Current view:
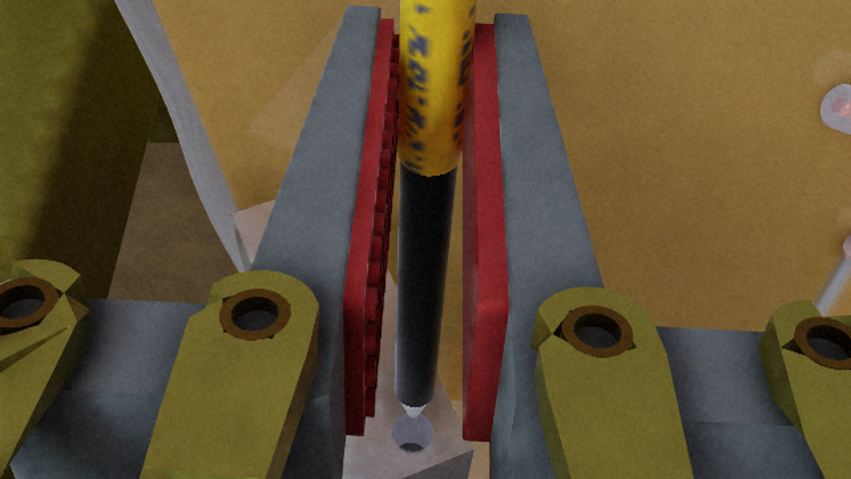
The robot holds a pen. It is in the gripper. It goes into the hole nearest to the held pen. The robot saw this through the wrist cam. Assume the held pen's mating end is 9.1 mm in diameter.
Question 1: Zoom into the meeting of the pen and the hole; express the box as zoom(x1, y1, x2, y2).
zoom(320, 329, 470, 479)
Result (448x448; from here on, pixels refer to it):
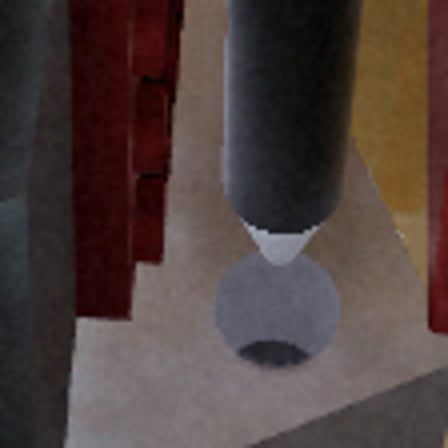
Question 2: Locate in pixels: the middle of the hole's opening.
(277, 307)
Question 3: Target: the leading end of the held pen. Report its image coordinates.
(279, 257)
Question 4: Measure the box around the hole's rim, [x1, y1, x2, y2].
[213, 248, 340, 367]
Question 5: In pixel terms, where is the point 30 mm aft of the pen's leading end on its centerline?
(290, 74)
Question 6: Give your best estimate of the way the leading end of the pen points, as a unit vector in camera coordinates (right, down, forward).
[-0.04, 0.58, 0.81]
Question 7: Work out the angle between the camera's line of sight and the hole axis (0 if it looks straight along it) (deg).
21 deg
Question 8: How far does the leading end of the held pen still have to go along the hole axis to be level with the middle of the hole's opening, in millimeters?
1 mm
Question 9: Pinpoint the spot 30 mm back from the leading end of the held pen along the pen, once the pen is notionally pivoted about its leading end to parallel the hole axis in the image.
(290, 96)
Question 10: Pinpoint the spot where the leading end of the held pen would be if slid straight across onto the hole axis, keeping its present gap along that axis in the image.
(277, 302)
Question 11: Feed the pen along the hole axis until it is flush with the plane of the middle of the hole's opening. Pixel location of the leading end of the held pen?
(279, 262)
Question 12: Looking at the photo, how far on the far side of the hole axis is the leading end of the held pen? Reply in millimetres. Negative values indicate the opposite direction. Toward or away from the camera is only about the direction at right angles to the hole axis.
4
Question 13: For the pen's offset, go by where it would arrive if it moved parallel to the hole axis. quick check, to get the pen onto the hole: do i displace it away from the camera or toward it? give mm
toward the camera, 4 mm
